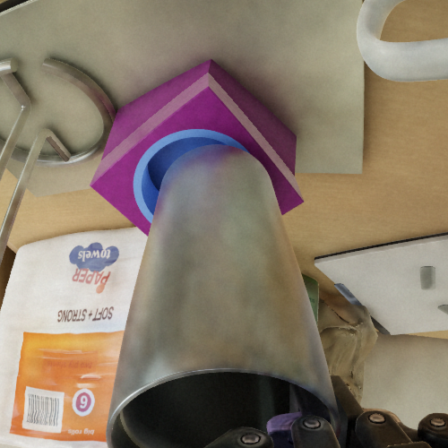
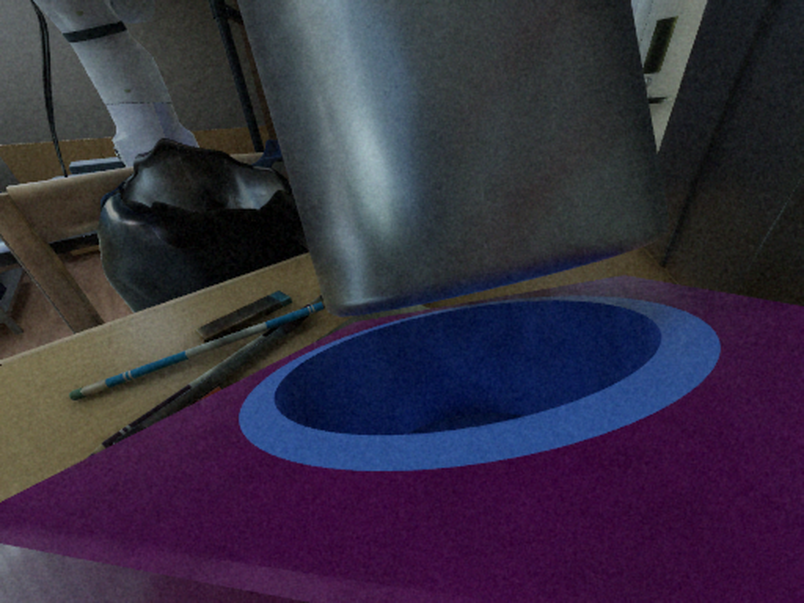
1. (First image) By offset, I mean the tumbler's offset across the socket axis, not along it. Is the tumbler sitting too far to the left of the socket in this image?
No
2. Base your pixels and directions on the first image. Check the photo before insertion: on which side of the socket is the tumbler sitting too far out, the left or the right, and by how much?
The right, 12.8 mm
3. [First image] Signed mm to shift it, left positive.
12.8 mm
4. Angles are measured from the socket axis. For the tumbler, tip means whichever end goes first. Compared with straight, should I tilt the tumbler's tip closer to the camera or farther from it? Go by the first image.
Closer to the camera.
